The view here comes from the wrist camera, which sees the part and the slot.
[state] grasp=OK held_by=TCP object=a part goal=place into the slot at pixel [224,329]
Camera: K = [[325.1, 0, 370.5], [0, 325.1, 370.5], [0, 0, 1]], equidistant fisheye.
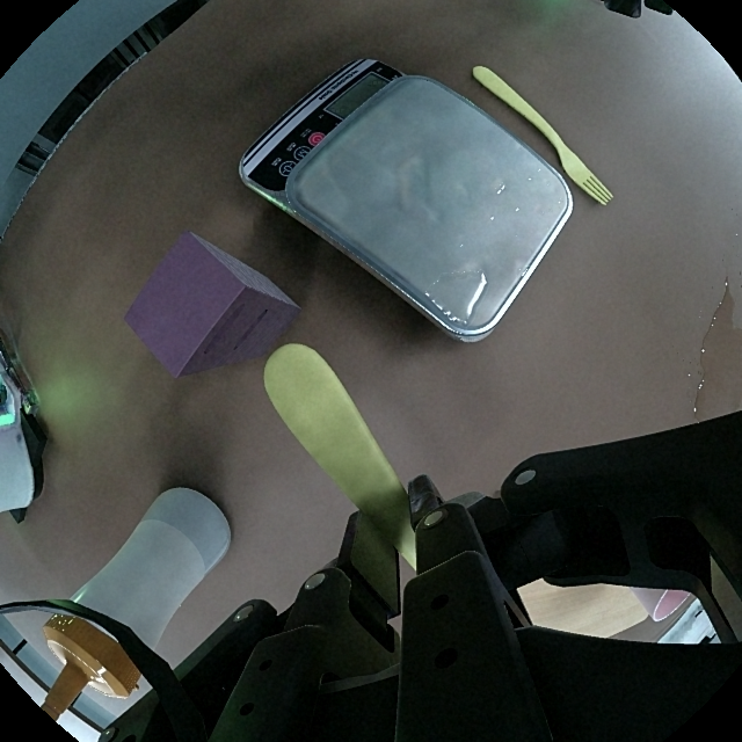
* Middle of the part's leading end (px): (277, 349)
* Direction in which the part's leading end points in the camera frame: [-0.57, -0.82, 0.05]
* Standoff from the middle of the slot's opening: 21.1 mm
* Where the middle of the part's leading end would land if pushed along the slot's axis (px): (233, 308)
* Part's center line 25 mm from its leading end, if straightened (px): (332, 400)
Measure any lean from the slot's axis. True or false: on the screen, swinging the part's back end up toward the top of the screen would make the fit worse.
False
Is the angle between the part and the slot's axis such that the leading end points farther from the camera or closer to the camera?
Farther
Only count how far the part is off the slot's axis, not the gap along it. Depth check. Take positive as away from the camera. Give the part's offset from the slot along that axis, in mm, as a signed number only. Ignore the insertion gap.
-7.6
